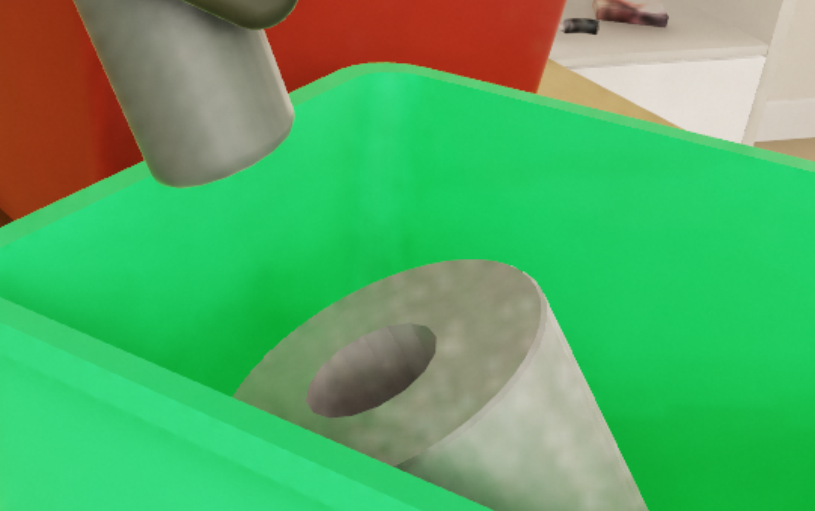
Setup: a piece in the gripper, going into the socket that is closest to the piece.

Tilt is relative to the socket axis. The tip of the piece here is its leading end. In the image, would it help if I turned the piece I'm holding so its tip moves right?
Yes
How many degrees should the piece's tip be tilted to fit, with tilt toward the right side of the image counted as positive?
8°
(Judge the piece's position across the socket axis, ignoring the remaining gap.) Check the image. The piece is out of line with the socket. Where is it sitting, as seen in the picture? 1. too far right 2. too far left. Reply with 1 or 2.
2
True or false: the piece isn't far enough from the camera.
True
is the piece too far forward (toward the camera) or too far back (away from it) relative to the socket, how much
too far forward, 4 mm
